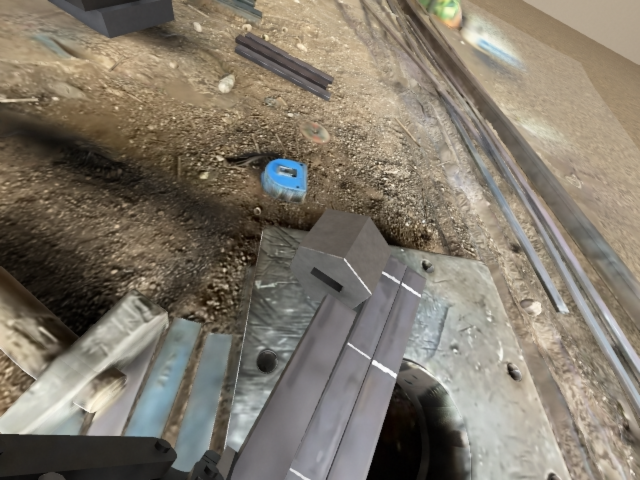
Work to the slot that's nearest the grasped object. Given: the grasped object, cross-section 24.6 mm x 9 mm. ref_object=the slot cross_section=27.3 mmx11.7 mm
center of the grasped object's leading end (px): (340, 304)
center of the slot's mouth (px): (327, 279)
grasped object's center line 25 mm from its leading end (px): (324, 335)
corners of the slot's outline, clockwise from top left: (313, 266), (345, 287), (339, 292), (309, 272)
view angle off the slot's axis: 61.2°
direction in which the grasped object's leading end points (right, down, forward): [0.45, -0.67, 0.59]
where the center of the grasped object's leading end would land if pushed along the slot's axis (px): (347, 291)
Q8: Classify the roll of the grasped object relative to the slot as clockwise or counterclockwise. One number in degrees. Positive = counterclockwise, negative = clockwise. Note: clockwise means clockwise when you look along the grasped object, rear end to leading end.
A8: -4.1
